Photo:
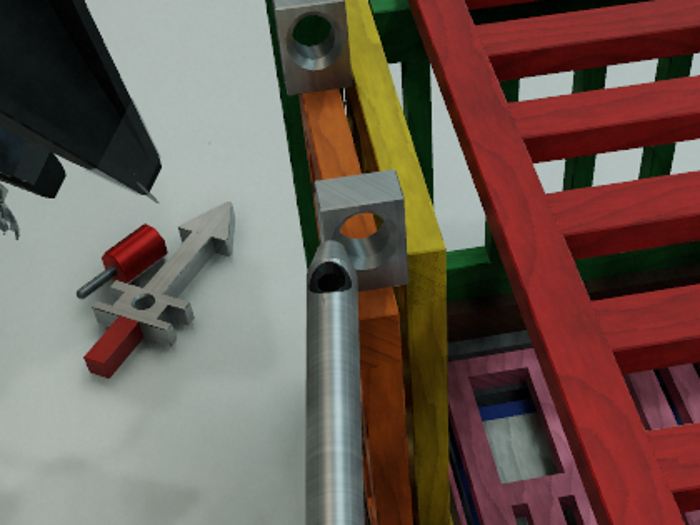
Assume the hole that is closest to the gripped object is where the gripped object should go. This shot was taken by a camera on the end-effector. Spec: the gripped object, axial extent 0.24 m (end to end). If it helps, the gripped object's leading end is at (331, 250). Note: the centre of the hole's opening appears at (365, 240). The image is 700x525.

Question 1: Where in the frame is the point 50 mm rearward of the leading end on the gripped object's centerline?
(334, 511)
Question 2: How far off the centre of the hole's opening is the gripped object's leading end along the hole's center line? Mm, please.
7.4 mm
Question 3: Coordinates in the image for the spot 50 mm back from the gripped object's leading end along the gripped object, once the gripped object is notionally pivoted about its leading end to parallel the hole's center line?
(384, 486)
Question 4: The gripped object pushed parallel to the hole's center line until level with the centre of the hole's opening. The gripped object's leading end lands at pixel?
(325, 222)
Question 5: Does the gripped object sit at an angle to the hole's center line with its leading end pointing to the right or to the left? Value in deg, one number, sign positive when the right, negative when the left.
9
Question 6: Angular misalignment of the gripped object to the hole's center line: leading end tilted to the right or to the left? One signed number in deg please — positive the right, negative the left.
9
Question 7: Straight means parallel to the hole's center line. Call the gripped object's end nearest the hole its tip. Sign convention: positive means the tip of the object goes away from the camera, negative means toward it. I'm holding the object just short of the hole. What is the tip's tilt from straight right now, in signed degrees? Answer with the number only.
-4
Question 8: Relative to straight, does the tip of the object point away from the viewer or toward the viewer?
toward
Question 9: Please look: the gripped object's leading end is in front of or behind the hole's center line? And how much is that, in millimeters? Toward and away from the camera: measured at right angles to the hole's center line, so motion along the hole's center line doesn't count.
in front, 5.2 mm
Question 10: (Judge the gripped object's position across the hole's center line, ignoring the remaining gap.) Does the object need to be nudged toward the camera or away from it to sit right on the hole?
Away from it
